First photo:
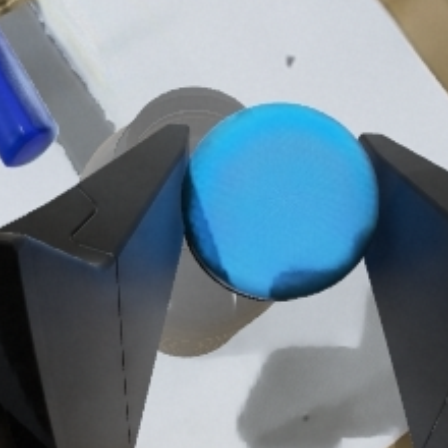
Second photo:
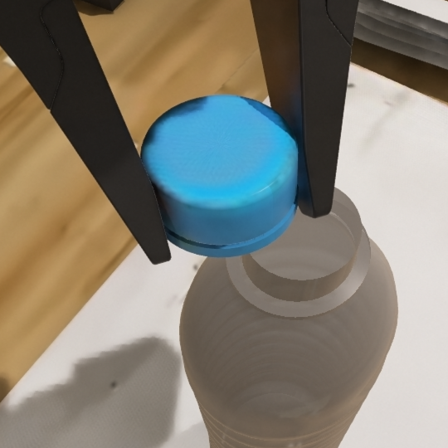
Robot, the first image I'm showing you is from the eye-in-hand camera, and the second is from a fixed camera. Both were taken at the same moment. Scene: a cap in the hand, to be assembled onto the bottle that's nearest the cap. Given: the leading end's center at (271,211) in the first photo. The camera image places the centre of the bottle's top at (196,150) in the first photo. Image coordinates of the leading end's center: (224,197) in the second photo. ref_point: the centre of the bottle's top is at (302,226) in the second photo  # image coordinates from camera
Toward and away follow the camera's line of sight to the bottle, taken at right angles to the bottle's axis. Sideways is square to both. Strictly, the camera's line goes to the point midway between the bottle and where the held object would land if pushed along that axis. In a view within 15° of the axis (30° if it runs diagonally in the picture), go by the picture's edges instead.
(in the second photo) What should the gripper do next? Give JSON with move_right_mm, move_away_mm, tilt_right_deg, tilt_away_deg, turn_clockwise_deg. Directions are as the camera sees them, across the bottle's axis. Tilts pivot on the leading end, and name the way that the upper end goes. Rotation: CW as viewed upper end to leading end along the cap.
{"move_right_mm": 16.4, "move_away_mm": -7.1, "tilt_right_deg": -1, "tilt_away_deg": -6, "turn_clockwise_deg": 0}
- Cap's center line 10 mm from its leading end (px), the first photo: (279,203)
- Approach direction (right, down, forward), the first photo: [-0.11, 0.41, 0.90]
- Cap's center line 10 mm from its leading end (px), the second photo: (221,165)
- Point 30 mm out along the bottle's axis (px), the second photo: (304,138)
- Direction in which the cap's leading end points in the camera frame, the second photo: [-0.06, 0.60, 0.80]
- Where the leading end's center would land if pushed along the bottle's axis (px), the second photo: (225,205)
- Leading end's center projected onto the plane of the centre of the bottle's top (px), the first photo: (268,215)
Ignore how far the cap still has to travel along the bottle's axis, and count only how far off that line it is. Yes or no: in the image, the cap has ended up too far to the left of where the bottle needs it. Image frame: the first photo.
No
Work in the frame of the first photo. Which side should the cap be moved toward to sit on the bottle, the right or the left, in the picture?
left
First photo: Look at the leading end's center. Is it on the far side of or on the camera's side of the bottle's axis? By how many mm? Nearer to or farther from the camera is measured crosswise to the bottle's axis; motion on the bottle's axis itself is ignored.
Camera's side, 6 mm
